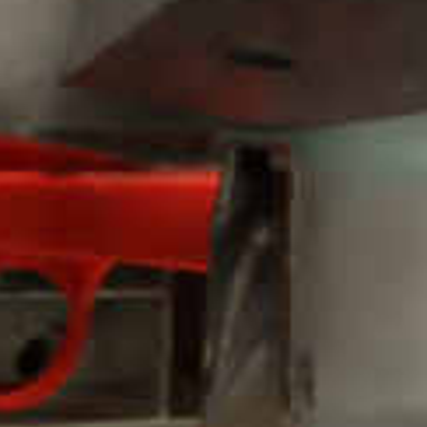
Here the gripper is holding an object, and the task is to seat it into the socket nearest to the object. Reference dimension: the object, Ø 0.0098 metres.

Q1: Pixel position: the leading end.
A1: [248, 149]
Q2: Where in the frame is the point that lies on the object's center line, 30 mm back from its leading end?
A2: [241, 390]
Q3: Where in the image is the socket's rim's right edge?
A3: [296, 65]
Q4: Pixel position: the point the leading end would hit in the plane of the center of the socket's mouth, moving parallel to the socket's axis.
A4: [262, 58]
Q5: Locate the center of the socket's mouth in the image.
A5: [260, 60]
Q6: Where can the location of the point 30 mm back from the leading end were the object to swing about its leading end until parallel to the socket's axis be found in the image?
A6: [212, 388]
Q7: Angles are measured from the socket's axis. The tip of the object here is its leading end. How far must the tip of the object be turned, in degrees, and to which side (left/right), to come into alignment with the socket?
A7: 7 degrees, right
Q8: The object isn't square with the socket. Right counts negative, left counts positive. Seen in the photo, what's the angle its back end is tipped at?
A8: -7°
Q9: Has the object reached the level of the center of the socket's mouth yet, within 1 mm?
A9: no
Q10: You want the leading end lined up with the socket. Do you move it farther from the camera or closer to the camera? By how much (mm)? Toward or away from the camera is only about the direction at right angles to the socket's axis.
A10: Hard to tell from this view: somewhere between 4 mm closer and 6 mm farther. I'd look again from closer, or from another side.
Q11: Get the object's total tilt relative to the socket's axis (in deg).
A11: 7°
